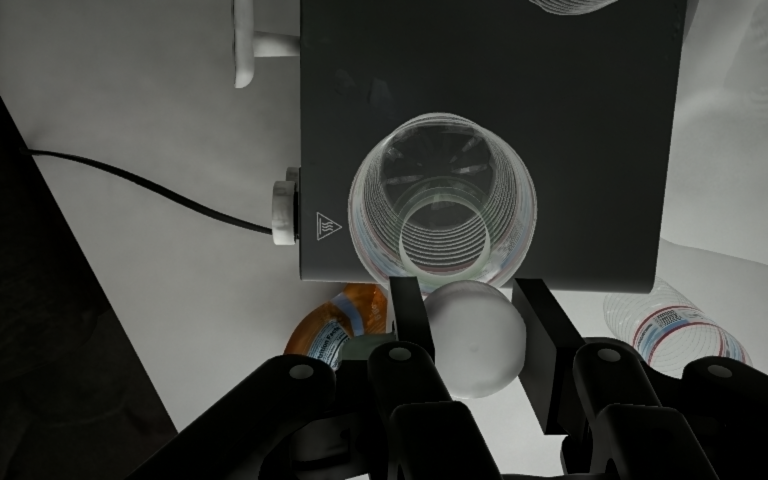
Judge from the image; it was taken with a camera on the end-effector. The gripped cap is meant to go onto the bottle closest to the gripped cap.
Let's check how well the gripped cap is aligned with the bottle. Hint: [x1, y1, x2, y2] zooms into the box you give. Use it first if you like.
[320, 100, 660, 440]
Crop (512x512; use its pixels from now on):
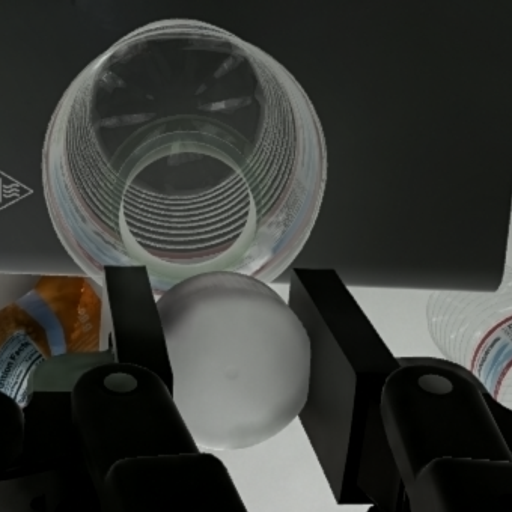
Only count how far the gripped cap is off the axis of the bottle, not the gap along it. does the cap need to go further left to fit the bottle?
yes
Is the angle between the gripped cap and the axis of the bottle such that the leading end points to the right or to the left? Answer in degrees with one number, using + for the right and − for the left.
-8
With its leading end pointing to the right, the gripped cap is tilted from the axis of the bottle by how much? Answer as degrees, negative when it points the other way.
-8
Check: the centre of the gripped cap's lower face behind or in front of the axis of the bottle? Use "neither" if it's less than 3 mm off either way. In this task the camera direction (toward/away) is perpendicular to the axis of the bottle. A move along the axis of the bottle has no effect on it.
Behind
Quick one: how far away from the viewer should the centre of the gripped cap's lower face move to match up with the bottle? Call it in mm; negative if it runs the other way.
-20.0
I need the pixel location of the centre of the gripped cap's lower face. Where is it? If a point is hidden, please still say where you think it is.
(218, 350)
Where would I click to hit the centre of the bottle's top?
(186, 206)
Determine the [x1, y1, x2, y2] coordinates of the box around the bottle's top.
[110, 131, 262, 279]
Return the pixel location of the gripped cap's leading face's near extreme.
(210, 271)
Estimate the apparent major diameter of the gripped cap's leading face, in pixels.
164 px
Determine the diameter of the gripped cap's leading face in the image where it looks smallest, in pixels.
155 px
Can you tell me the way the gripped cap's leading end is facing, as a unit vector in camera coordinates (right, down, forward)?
[-0.06, -0.17, 0.98]
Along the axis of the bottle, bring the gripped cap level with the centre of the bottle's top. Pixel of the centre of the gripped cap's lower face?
(213, 307)
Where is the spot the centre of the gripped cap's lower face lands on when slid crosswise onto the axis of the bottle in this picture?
(188, 236)
